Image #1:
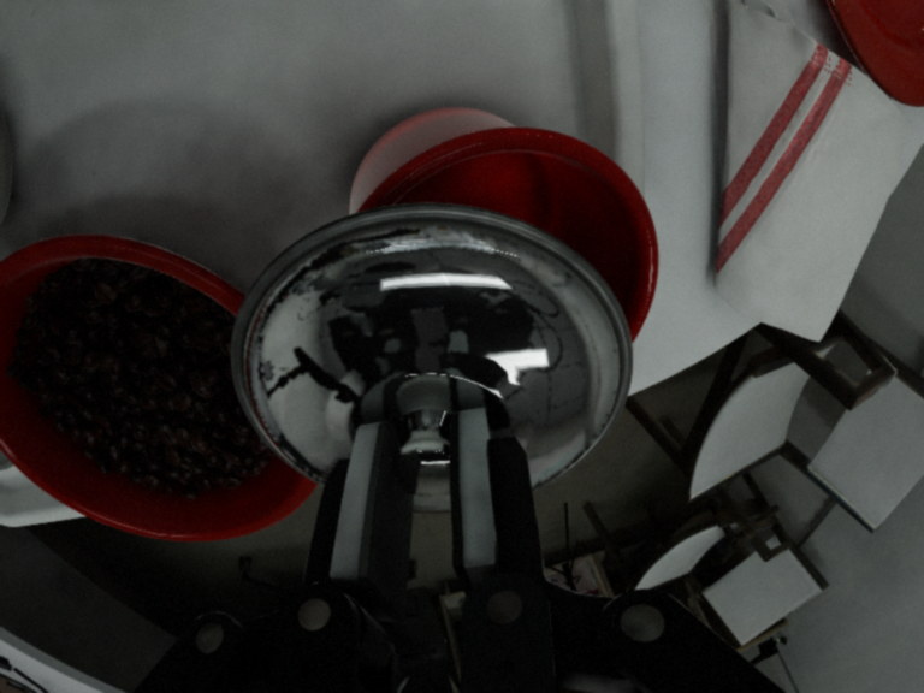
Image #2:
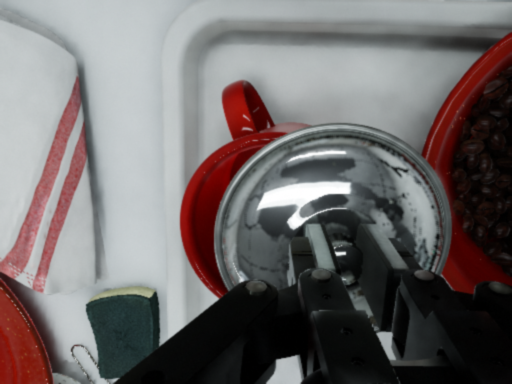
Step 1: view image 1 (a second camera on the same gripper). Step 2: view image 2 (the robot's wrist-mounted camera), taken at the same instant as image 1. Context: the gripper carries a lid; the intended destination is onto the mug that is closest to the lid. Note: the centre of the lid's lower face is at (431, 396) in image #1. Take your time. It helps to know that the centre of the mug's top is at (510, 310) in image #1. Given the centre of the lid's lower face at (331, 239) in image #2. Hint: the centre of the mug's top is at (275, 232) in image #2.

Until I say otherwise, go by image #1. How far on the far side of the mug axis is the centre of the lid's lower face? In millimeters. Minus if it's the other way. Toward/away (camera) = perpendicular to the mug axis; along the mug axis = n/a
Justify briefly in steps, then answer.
Image #1: leading end at (431, 396), mug at (510, 310)
Image #2: leading end at (331, 239), mug at (275, 232)
Let g be the gap along the axis, d the offset away from image #1's camera, and s the offset to the right in image #1
s ≈ -25.4 mm
In image #1 it looks 8.7 mm out along the axis: 0.61 g + 0.78 d + 0.14 s = 8.7
In image #2 it looks -5.0 mm out along the axis: 0.37 g - 0.85 d + 0.37 s = -5.0
Solving: g = 17.2 mm, d = 2.3 mm
Answer: 2.3
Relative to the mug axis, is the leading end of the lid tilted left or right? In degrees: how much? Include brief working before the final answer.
Leading end at (431, 396)
20 mm back along its center line: (429, 463)
If it were straight, that would be at (447, 461)
The difference has a component of 17.2 px left
At about 4.84 px/mm, that's 17.2 / 4.84 = 3.6 mm
Its tail end leans asin(3.6 / 20) = 10° that way, so its leading end points right
Answer: Right, 10°
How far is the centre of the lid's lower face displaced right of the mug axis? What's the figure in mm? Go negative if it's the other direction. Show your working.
Leading end at (431, 396), mug at (510, 310)
Gap along the axis ≈ 17.1 mm
Pushed straight on, it lands at (420, 352)
Its miss has a component of 98.2 px left
Scale that way ≈ 3.86 px/mm
Offset = 98.2 / 3.86 = 25.4 mm
Answer: -25.4
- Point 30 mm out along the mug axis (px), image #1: (550, 387)
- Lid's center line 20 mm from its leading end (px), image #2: (341, 261)
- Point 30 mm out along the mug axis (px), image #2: (265, 259)
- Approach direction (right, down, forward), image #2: [0.17, -0.27, 0.95]
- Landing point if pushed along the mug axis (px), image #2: (331, 225)
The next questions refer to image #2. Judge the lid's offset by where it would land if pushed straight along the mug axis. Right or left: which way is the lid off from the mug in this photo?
It's off to the right.
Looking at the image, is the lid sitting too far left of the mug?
No
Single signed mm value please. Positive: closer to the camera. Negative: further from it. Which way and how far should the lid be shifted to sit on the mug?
-8.5
